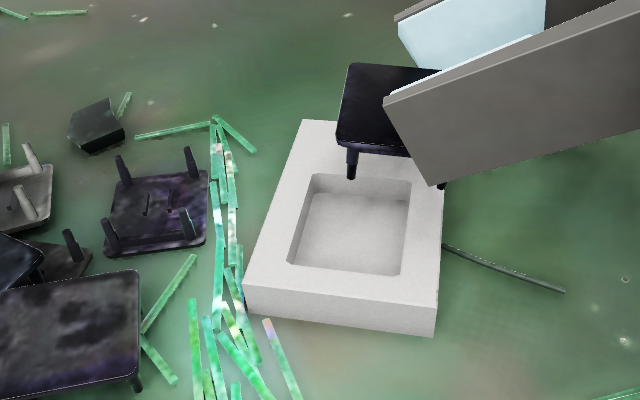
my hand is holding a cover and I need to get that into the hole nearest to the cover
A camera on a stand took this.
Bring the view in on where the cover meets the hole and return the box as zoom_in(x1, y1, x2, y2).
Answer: zoom_in(200, 40, 560, 400)
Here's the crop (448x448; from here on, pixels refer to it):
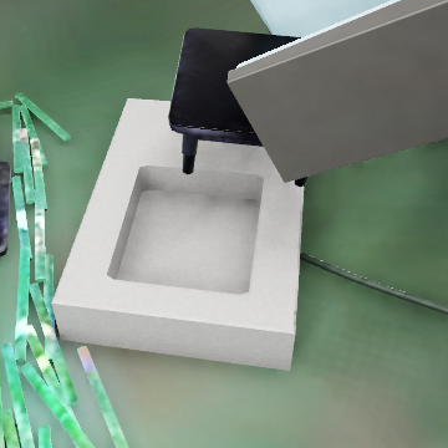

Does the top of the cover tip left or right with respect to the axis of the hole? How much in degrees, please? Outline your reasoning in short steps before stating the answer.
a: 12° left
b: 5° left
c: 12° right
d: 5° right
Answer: Lower end at (246,132)
10 mm back along its center line: (251,102)
If it were straight, that would be at (248,101)
The difference has a component of 2.9 px right
At about 3.86 px/mm, that's 2.9 / 3.86 = 0.8 mm
Its top leans asin(0.8 / 10) = 5° that way, so its lower end points left
Answer: d

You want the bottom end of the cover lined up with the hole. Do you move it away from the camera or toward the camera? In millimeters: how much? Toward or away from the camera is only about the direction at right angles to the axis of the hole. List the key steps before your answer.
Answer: Lower end at (246,132), hole at (189,223)
Gap along the axis ≈ 22.9 mm
Pushed straight in, it lands at (244,193)
Its miss has a component of 31.0 px away from the camera
Scale that way ≈ 2.43 px/mm
Offset = 31.0 / 2.43 = 12.8 mm
Answer: Toward, 12.8 mm

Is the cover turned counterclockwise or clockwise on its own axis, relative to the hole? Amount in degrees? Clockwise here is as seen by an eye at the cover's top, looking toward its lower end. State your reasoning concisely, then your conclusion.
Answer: Across its lower end, its midline runs from (189,126) to (305,137)
Matched to the hole, that would run from (189,124) to (305,139)
So it's rolled about 3° counterclockwise
Answer: Counterclockwise, 3°

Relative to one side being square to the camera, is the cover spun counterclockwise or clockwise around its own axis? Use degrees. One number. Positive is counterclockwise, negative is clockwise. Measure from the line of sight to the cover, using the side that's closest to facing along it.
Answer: 3
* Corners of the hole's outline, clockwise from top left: (140,164), (264,175), (249,295), (104,278)
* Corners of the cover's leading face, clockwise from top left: (196,84), (304,94), (306,188), (181,174)
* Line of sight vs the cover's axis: 51°
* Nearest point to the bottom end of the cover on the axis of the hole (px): (187,162)
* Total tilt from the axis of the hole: 4°
